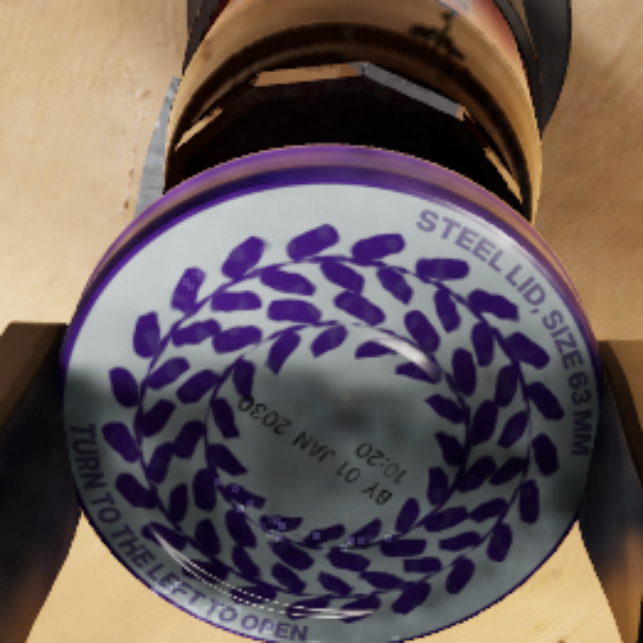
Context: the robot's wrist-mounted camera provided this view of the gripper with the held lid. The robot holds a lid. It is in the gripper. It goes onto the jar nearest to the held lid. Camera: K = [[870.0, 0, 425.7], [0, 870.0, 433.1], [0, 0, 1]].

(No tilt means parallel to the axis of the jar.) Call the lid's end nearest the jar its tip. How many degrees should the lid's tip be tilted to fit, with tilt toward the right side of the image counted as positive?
2.5°
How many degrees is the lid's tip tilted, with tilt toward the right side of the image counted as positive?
-2.5°
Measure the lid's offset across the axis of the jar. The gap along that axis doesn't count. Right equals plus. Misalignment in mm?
2.6 mm
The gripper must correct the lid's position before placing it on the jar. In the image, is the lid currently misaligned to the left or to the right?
To the right
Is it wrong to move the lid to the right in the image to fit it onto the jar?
Yes
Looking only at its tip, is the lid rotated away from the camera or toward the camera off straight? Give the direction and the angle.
Away from the camera, 9.2°
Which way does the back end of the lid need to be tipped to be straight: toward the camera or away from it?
The back end needs to be tipped away from the camera.
